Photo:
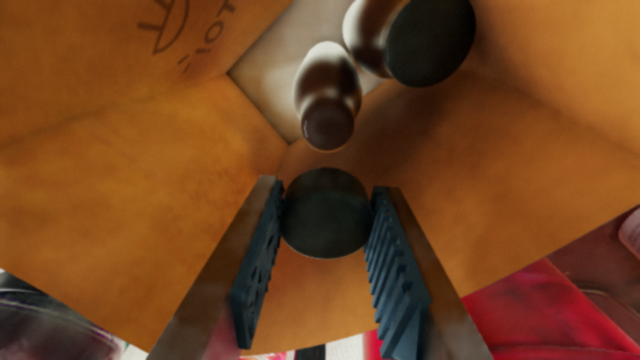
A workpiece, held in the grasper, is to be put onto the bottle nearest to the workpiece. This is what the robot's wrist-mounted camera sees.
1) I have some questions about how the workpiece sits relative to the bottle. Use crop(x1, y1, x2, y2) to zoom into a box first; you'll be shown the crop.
crop(220, 60, 410, 250)
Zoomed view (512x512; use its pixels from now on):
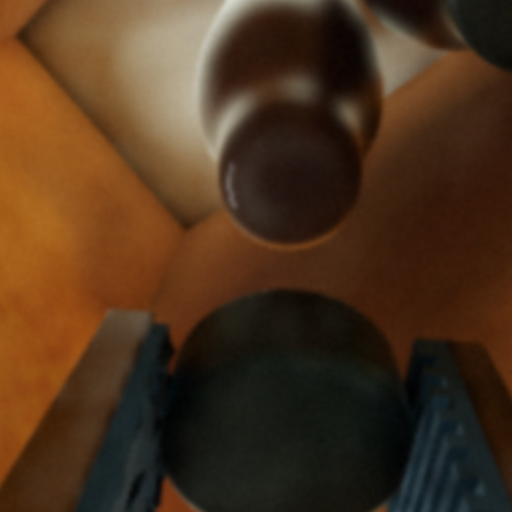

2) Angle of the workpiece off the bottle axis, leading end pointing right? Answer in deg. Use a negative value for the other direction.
-1

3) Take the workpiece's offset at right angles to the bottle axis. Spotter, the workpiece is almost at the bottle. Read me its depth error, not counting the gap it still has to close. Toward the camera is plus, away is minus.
-14 mm

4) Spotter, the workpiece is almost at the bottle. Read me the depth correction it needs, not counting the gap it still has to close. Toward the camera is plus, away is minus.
+14 mm

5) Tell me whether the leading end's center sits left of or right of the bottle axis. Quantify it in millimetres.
0 mm
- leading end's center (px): [285, 381]
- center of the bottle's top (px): [289, 192]
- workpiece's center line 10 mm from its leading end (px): [286, 431]
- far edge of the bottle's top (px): [288, 246]
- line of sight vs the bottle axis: 23°
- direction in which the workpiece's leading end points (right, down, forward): [0.01, -0.57, 0.82]
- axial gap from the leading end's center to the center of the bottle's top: 34 mm
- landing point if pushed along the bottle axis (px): [287, 261]
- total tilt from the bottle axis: 2°
